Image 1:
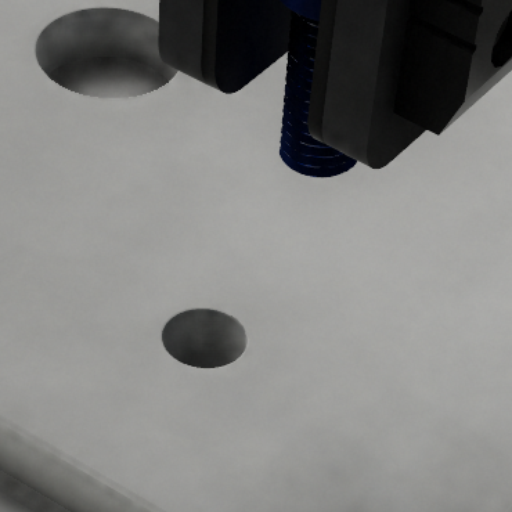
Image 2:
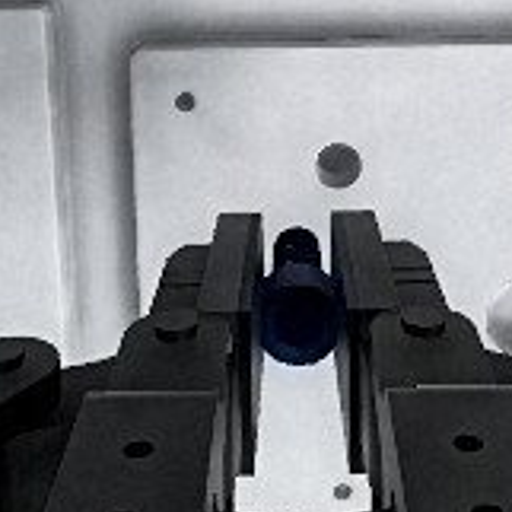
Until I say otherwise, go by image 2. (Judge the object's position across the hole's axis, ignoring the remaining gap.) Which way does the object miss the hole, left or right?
left
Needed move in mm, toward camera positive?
6 mm
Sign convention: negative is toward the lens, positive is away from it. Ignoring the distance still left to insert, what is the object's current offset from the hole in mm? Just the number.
6
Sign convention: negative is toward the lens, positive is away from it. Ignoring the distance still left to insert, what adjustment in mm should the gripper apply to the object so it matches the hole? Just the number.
-6
